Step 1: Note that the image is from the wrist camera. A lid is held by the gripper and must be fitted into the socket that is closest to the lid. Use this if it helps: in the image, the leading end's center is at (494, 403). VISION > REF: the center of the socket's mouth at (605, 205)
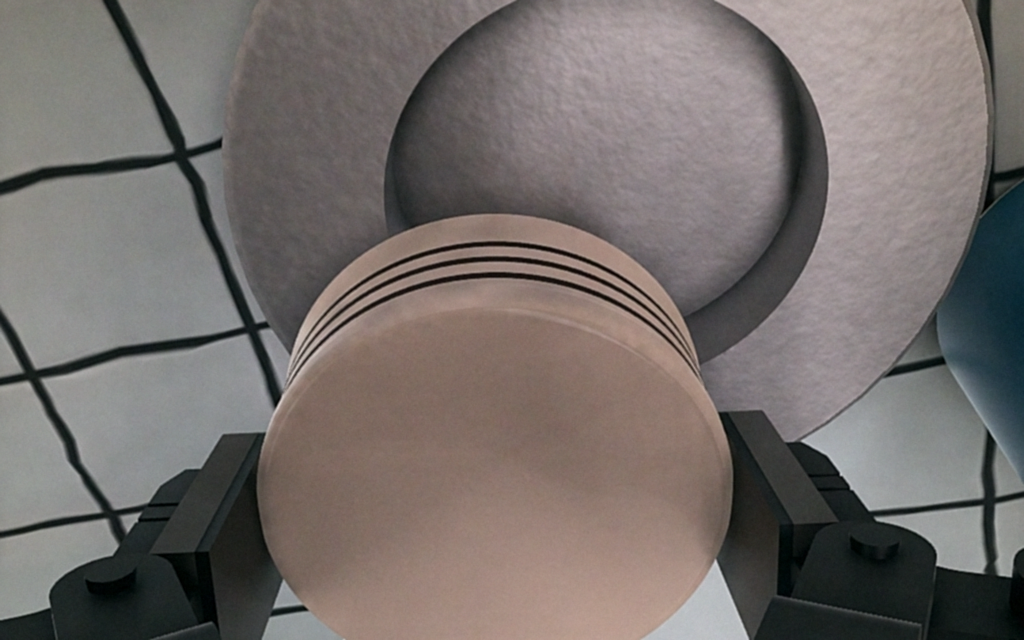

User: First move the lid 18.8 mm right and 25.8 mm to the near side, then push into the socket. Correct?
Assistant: No. Swing the lid's back end 2.4° to the far side, pivoting on its leading end. Then make that move, and guide it straight in.

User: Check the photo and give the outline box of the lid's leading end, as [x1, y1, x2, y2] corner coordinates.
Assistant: [288, 213, 697, 562]

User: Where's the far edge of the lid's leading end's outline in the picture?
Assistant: (509, 561)

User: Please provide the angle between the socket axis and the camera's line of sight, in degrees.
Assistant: 24.9°

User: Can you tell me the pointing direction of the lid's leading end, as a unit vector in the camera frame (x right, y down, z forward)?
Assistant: [-0.02, -0.47, 0.88]

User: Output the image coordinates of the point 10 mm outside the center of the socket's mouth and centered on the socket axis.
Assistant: (610, 234)

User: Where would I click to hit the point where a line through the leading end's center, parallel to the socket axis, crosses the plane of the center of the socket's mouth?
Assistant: (495, 355)

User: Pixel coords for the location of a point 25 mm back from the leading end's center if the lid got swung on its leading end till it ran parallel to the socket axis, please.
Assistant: (492, 511)
